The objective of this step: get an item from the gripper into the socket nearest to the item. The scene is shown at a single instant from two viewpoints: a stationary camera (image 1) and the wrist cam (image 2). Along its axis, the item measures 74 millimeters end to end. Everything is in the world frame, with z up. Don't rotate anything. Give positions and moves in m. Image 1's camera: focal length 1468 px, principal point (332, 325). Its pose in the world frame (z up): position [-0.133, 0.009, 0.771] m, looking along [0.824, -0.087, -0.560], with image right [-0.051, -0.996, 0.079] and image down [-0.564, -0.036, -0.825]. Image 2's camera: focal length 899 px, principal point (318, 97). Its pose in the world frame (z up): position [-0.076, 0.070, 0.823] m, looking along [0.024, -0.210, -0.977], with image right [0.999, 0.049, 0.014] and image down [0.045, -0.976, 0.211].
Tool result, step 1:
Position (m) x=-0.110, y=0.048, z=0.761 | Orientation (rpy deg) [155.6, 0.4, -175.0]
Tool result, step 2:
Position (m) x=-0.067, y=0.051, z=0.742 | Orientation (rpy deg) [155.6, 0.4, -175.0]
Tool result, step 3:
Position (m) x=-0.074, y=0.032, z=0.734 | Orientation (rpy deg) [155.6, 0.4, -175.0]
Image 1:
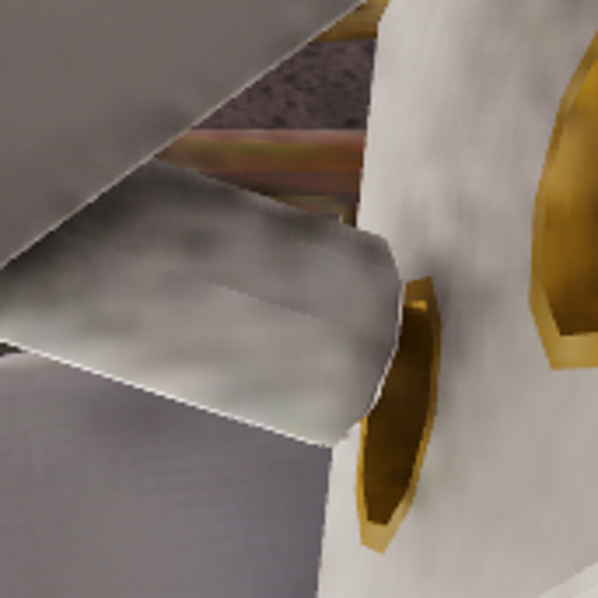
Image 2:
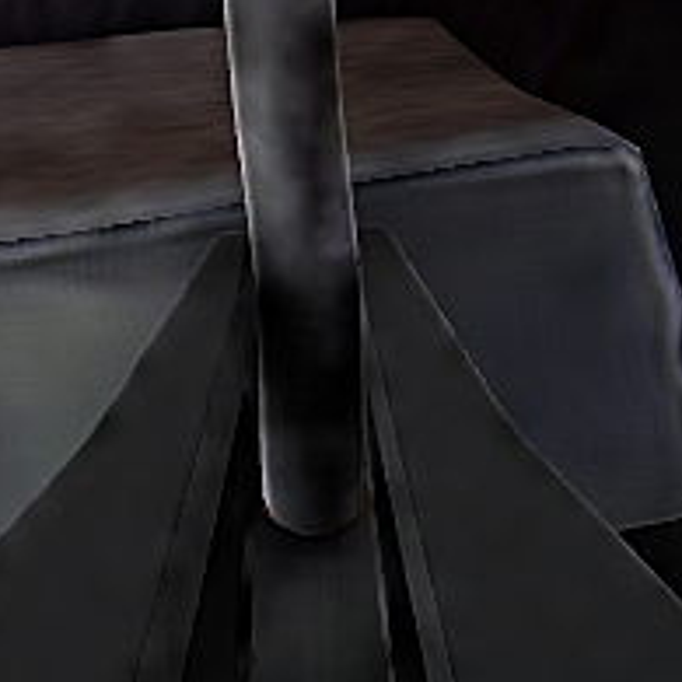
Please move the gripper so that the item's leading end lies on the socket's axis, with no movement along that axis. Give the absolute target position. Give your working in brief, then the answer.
Now at x=-0.074, y=0.032, z=0.734
Move by x=0.000, y=0.001, z=-0.003
x: -0.074 + 0.000 = -0.074
y: 0.032 + 0.001 = 0.033
z: 0.734 - 0.003 = 0.731
=> x=-0.074, y=0.033, z=0.731
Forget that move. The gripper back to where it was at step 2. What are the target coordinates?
x=-0.067, y=0.051, z=0.742
